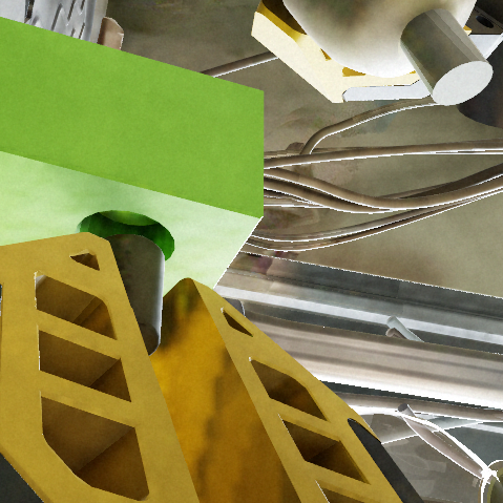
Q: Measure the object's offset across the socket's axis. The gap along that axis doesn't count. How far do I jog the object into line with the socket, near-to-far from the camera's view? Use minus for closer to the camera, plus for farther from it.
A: +0.6 mm
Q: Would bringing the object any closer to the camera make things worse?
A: Yes
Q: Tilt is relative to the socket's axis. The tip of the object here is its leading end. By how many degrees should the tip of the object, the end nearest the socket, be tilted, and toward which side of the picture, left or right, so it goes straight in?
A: 4° to the right
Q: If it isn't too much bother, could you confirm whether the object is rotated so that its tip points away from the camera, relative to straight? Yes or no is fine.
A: Yes
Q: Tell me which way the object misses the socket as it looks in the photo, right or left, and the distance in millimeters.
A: Right, 0.9 millimeters
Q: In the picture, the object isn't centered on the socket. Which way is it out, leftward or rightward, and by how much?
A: Rightward, 0.9 mm
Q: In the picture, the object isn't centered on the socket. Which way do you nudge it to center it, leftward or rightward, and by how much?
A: Leftward, 0.9 mm
